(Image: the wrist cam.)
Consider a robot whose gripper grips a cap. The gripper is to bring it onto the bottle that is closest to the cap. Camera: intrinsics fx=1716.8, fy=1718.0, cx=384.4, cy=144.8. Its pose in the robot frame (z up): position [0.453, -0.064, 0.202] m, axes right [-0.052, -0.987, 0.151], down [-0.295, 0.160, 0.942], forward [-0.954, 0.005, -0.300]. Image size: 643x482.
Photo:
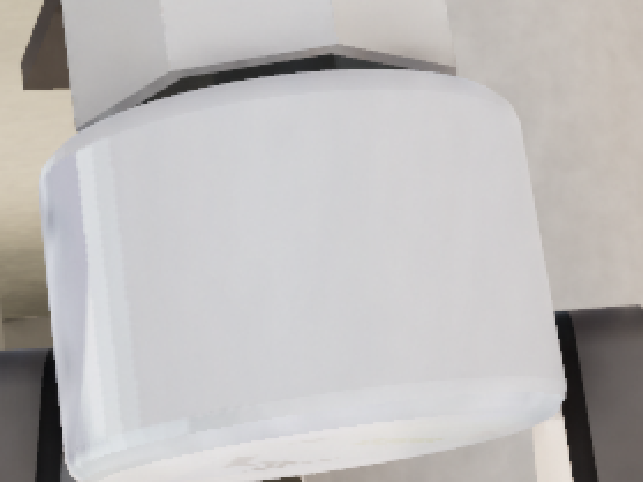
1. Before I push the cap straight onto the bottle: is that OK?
No. Swing the cap's tail end 2.6° nearer to the camera, pivoting on its leading end. Then slide it straight on.

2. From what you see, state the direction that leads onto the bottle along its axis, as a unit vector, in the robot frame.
[0.00, 0.00, -1.00]

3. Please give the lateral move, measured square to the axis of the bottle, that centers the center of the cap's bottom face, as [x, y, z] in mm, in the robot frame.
[-0.2, 0.0, 0.0]
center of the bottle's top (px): [277, 125]
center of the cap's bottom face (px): [279, 141]
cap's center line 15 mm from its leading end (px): [308, 356]
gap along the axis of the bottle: 1 mm
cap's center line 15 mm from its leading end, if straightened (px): [309, 354]
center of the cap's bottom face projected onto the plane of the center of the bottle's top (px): [276, 124]
